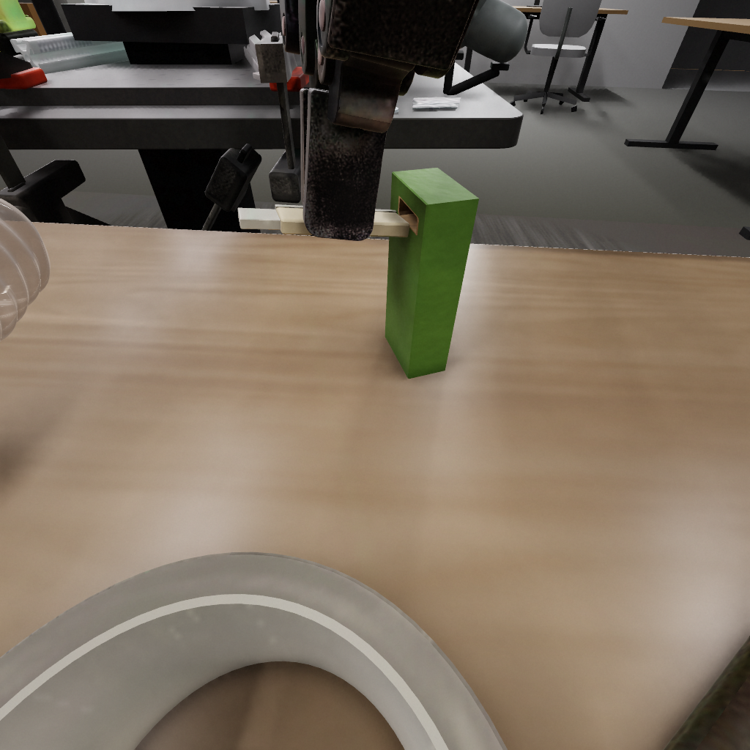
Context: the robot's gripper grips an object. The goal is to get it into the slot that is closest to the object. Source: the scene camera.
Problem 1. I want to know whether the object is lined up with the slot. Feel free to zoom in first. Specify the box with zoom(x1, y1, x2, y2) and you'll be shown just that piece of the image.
zoom(210, 100, 430, 320)
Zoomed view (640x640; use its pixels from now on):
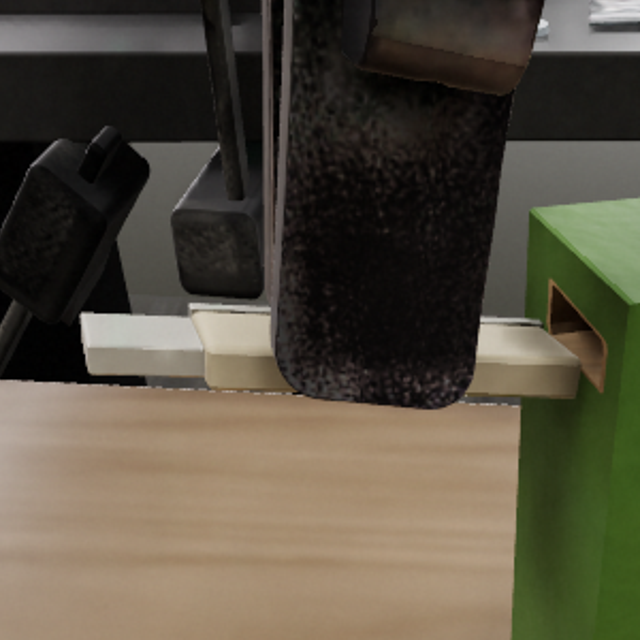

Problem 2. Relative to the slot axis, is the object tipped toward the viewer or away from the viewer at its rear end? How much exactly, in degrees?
Toward, 3 degrees

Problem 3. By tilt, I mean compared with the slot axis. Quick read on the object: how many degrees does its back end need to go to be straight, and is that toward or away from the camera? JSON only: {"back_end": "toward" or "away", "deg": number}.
{"back_end": "away", "deg": 3}

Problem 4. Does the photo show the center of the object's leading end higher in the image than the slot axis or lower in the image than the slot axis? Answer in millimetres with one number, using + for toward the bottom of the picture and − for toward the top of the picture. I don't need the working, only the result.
2.4

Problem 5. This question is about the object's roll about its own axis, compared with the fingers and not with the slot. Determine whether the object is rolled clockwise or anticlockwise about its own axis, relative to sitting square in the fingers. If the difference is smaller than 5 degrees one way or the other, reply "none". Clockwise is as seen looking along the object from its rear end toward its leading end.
none

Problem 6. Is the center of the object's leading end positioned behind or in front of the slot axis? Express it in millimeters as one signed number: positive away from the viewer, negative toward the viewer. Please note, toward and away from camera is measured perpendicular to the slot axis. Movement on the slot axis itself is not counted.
5.5

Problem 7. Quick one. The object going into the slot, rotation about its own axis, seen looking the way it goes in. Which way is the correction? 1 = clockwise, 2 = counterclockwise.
1

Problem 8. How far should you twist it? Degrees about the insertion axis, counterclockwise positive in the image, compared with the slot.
-6

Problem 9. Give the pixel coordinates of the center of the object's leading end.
[558, 357]

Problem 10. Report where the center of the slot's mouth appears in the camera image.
[575, 334]

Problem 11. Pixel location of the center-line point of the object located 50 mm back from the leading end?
[138, 344]

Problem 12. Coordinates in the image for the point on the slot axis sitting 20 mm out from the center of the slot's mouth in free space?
[412, 354]

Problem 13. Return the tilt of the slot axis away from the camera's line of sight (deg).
68 degrees

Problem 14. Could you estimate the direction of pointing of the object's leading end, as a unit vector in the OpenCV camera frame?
[0.94, -0.10, 0.33]

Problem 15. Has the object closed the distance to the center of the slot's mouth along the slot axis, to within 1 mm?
Yes

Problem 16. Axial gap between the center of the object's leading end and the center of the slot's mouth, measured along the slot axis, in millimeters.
0.3 mm

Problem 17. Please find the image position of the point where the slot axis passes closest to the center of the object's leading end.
[573, 335]

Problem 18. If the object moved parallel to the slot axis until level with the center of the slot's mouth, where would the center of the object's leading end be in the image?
[560, 357]
